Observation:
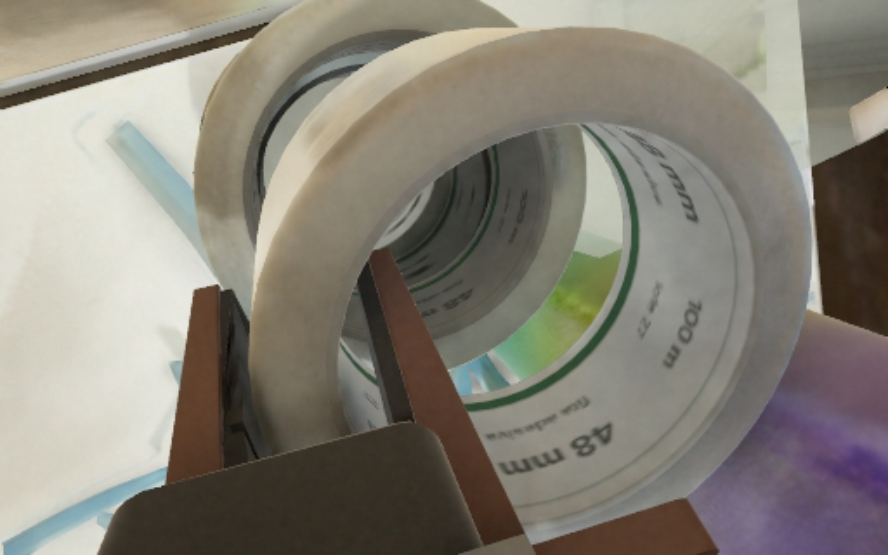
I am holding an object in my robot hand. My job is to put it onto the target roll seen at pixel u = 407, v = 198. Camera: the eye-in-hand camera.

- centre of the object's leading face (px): [480, 259]
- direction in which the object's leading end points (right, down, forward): [-0.25, -0.37, 0.89]
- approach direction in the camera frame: [-0.26, -0.27, 0.93]
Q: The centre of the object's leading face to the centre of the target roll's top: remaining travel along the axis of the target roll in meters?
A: Hard to tell when looking along the axis: roughly 0.0140 to 0.0310 m. A side view would settle it.
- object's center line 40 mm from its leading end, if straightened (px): [549, 312]
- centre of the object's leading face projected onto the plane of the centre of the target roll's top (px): [454, 240]
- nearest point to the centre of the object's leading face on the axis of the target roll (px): [427, 212]
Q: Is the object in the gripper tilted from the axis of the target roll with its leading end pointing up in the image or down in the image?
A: up
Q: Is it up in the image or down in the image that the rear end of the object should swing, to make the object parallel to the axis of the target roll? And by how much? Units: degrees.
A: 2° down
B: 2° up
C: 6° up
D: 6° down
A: C
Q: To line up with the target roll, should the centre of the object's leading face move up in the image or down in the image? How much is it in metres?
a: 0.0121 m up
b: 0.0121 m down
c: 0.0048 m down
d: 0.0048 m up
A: a
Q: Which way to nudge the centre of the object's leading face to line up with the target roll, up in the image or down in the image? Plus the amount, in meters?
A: up, 0.0121 m
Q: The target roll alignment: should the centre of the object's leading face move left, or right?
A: left
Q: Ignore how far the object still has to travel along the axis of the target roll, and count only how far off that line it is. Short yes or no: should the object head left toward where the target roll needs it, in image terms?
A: Yes
